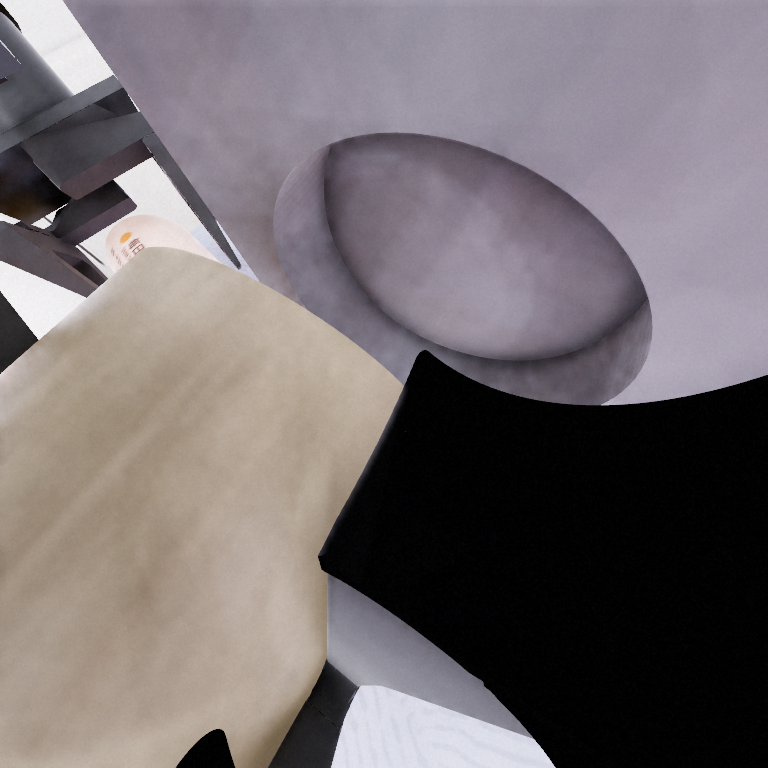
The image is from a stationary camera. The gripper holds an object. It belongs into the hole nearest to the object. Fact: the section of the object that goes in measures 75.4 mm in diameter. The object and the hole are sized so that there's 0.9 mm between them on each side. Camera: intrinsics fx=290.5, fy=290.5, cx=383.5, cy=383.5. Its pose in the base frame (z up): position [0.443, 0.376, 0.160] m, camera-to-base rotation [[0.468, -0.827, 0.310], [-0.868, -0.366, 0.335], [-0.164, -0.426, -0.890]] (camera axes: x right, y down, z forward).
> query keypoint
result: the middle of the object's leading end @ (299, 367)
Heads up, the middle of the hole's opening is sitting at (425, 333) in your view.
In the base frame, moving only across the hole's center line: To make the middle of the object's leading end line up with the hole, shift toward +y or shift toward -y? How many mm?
-y, 28.1 mm
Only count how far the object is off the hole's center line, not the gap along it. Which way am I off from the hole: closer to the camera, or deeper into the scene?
Deeper into the scene.
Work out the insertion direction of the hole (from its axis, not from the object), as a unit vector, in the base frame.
[1.00, 0.02, 0.00]
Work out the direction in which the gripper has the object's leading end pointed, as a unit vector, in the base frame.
[1.00, 0.01, -0.01]
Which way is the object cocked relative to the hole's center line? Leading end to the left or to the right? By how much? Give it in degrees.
0°
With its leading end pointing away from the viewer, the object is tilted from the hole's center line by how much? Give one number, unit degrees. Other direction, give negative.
0
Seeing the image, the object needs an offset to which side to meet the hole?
The right
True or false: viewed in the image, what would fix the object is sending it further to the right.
True
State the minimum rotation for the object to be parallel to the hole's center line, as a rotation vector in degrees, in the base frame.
[0, 0, 0]
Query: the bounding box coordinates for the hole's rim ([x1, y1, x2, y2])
[273, 135, 651, 418]
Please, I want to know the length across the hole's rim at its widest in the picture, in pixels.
403 px
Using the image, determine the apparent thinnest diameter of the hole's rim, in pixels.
249 px
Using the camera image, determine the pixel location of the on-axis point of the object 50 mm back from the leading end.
(164, 564)
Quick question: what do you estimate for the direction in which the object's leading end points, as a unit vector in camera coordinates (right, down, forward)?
[0.46, -0.83, 0.32]
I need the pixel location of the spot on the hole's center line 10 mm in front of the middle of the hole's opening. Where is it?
(406, 369)
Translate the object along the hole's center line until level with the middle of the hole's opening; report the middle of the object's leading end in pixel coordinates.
(333, 316)
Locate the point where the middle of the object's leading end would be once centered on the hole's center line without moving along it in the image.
(391, 398)
